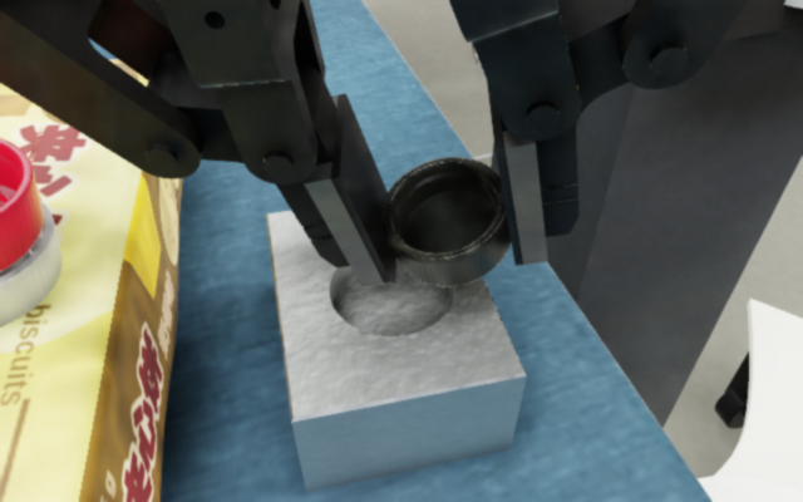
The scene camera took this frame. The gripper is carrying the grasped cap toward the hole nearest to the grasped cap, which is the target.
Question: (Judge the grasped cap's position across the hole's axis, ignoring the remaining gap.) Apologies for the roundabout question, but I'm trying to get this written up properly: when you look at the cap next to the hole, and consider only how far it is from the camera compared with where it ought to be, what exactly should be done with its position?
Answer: Move it closer to the camera
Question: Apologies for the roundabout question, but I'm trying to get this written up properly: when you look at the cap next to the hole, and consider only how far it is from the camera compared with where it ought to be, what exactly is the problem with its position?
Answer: It's too far from the camera
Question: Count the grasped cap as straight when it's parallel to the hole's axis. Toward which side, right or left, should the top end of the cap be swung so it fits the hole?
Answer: right
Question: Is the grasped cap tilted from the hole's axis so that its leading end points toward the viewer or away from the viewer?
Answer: away
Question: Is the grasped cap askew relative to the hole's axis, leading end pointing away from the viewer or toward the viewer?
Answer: away
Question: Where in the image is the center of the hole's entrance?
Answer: [392, 286]
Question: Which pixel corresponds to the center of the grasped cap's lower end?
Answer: [453, 237]
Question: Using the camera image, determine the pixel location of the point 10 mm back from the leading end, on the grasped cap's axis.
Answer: [444, 211]
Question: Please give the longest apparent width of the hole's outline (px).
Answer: 125
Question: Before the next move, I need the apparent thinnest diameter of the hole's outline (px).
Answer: 91
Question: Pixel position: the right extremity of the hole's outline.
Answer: [455, 288]
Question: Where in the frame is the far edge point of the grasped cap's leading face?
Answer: [450, 191]
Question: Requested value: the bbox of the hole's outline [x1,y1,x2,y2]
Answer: [329, 244, 454, 335]
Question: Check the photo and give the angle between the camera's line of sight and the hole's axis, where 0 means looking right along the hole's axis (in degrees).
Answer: 43
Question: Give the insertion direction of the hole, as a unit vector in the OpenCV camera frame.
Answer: [0.00, 0.72, 0.69]
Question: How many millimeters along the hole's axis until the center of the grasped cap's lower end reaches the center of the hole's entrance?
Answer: 8 mm
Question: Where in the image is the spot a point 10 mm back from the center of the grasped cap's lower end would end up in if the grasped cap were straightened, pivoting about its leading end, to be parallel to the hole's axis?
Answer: [455, 203]
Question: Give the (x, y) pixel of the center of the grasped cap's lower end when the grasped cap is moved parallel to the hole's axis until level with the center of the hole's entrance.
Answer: [451, 263]
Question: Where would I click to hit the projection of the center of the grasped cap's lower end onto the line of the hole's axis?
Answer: [391, 260]
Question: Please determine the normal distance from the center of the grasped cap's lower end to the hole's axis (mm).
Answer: 16
